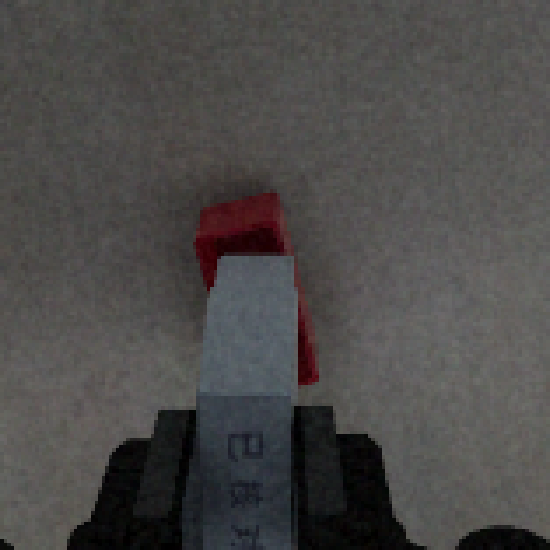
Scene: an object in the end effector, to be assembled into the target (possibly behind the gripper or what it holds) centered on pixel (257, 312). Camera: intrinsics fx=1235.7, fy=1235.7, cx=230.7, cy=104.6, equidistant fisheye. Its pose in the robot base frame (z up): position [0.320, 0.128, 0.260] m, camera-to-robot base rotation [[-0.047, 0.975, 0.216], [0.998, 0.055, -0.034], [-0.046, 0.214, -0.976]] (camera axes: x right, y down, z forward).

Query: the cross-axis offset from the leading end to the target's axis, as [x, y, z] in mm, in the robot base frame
[-3.3, -0.4, 0.0]
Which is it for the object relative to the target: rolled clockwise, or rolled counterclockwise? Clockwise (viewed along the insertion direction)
Clockwise
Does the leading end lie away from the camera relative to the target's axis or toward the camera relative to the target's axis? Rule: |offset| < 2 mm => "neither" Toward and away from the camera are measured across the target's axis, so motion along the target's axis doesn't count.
Away
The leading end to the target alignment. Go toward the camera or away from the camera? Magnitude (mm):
Toward, 3 mm
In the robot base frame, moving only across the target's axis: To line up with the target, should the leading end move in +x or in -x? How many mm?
-x, 3 mm
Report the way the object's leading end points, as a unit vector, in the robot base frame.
[0.00, 0.00, -1.00]
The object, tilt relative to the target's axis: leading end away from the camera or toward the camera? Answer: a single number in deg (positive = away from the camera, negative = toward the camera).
0
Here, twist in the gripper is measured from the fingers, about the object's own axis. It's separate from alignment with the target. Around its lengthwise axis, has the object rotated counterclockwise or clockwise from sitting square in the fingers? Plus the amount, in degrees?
Clockwise, 1°
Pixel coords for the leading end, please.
(257, 334)
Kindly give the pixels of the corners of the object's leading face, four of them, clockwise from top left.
(218, 255), (294, 254), (295, 410), (223, 410)
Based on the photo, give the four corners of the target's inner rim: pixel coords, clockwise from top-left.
(197, 242), (273, 224), (314, 379), (241, 395)
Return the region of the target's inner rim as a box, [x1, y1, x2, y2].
[197, 224, 314, 395]
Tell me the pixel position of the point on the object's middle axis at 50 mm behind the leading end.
(249, 451)
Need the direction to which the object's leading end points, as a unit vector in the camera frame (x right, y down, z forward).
[0.05, -0.22, 0.98]
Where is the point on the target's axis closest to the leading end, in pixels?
(256, 319)
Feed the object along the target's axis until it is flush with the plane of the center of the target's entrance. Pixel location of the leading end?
(258, 327)
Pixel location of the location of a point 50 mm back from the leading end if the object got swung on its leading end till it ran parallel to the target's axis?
(250, 451)
